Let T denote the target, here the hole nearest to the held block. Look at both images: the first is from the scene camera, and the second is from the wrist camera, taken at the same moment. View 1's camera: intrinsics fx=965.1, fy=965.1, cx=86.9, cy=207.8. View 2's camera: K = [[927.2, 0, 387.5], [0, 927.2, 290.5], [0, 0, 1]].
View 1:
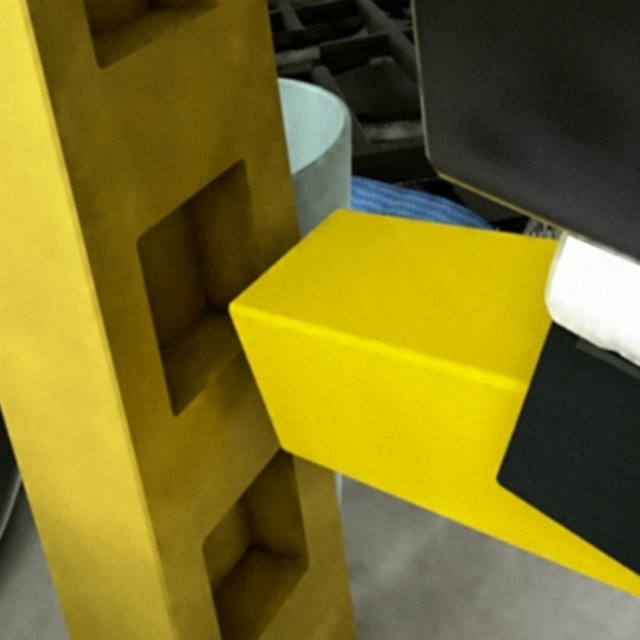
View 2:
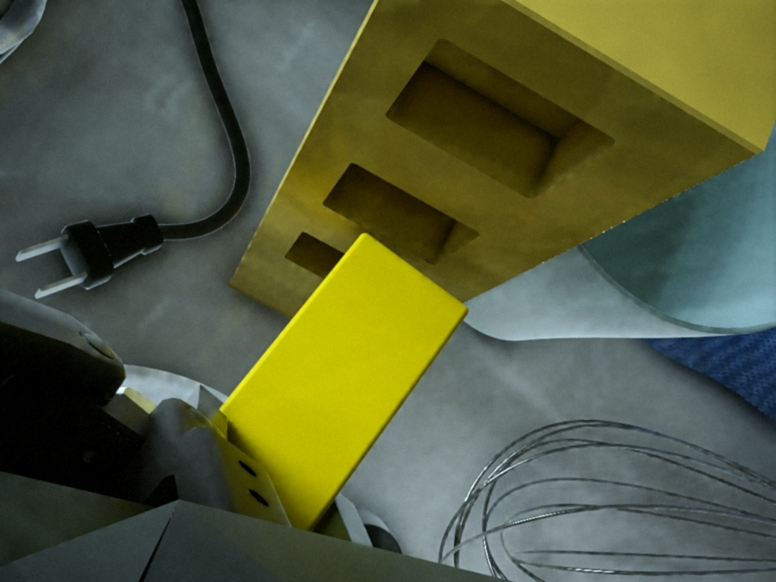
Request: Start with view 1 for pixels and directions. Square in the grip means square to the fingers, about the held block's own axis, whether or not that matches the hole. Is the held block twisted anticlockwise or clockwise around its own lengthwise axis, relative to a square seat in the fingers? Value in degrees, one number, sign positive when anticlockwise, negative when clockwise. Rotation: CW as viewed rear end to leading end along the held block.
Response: 14
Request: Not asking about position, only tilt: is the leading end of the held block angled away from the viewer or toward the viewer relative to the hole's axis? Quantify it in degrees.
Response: 12° away
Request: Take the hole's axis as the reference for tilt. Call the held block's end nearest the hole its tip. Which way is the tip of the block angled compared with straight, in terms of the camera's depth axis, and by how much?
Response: Away from the camera, 12°
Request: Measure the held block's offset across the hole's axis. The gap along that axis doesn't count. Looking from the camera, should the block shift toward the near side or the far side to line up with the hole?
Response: Near side
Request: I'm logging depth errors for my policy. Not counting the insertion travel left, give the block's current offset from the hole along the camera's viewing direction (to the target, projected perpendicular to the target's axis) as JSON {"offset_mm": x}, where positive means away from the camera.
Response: {"offset_mm": 14.7}
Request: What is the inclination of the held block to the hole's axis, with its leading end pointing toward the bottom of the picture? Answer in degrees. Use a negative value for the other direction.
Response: -3
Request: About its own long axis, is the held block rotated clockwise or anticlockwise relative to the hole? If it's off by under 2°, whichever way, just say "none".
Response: anticlockwise
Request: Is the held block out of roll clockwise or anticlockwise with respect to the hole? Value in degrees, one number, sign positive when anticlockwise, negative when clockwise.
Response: 8
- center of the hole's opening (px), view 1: [209, 284]
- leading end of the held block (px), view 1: [308, 327]
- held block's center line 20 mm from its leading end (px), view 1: [422, 359]
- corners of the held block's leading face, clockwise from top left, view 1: [223, 305], [336, 204], [381, 347], [280, 451]
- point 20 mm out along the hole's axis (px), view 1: [334, 306]
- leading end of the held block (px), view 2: [404, 291]
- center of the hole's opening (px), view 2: [396, 218]
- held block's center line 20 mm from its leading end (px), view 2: [349, 362]
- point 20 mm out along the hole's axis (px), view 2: [354, 303]
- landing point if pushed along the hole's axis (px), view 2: [422, 253]
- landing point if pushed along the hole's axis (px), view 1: [255, 317]
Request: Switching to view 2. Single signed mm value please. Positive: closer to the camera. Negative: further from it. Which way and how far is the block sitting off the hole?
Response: -12.8
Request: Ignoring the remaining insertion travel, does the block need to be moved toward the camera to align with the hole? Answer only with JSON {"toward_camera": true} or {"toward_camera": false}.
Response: {"toward_camera": true}
